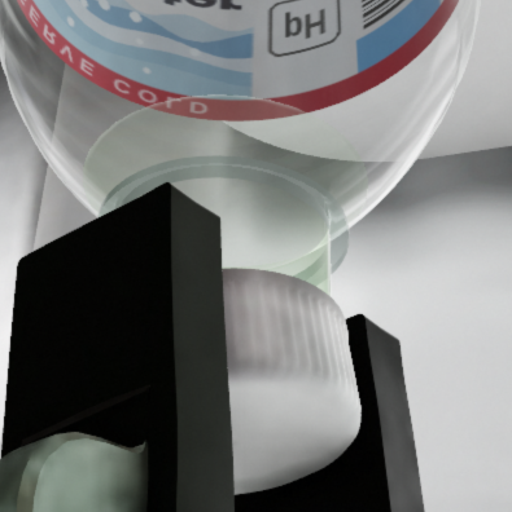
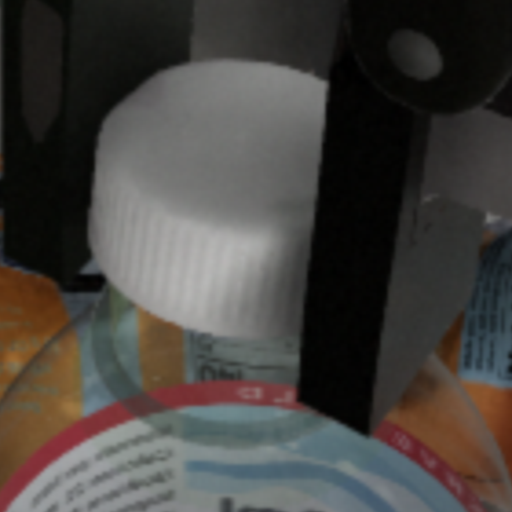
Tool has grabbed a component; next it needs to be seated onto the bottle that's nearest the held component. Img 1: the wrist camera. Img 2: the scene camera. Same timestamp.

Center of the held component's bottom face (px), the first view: (215, 345)
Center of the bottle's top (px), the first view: (220, 243)
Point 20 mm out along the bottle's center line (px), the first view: (212, 409)
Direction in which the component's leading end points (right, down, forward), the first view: [-0.05, -0.77, 0.64]
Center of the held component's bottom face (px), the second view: (234, 236)
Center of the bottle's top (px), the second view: (234, 324)
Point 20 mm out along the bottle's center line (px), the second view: (233, 174)
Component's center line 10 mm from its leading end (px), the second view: (246, 150)
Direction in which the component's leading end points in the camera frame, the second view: [-0.04, 0.82, 0.58]
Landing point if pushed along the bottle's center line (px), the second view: (235, 327)
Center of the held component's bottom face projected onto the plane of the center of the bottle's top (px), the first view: (220, 245)
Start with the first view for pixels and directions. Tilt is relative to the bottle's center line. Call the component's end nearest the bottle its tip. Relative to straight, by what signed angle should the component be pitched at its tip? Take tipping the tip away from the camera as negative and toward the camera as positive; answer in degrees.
+4°
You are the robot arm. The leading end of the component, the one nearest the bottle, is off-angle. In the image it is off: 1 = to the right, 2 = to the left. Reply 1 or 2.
2
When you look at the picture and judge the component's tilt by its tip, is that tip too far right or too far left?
The tip is too far left.
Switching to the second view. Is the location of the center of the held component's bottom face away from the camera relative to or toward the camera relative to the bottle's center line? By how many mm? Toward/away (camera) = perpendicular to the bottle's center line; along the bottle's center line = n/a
0.4 mm toward
